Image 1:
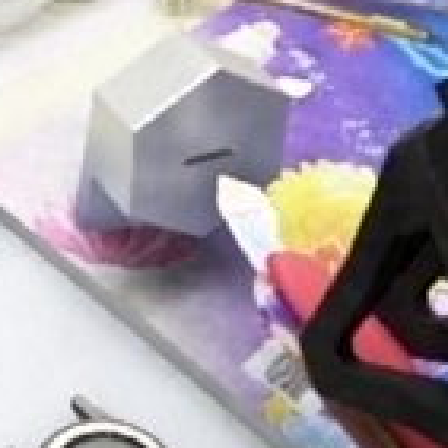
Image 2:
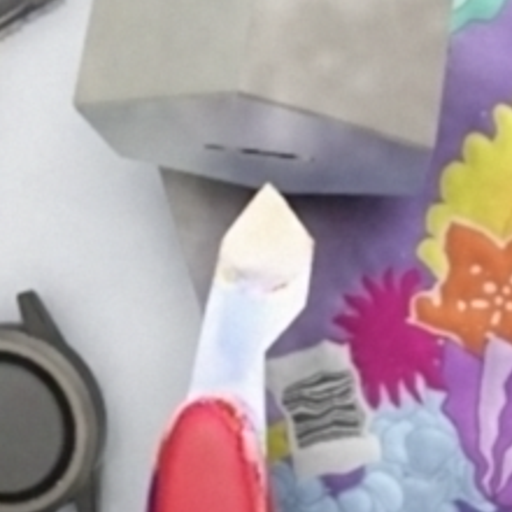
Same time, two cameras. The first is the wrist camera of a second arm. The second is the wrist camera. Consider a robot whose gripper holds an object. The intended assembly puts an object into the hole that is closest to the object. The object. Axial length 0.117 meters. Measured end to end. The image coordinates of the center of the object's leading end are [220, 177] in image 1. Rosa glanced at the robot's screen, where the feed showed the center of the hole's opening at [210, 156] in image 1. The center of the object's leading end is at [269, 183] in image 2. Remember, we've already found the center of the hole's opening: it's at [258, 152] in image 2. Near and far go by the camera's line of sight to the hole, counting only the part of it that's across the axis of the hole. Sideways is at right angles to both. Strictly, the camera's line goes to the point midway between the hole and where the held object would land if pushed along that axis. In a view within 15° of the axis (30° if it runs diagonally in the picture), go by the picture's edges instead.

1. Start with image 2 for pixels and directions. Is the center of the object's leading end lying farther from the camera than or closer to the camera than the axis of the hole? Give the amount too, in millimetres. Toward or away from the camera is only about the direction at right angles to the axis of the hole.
4.8 mm farther

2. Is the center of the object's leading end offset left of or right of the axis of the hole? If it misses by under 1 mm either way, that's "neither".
Right

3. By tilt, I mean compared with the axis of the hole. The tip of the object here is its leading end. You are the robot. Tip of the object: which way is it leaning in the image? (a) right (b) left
b

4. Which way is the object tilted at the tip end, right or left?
Left

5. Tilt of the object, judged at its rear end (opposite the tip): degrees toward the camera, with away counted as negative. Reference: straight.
-9°

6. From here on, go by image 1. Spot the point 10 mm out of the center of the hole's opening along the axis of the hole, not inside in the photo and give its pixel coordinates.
[230, 176]

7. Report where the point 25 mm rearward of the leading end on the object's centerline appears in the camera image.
[273, 241]

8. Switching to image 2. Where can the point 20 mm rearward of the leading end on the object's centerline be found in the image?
[260, 320]

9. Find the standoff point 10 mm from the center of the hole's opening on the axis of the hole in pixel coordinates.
[247, 221]

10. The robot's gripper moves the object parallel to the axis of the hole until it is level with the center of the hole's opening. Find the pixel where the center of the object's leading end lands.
[272, 162]

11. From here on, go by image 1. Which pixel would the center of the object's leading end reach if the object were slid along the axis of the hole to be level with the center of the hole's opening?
[214, 170]
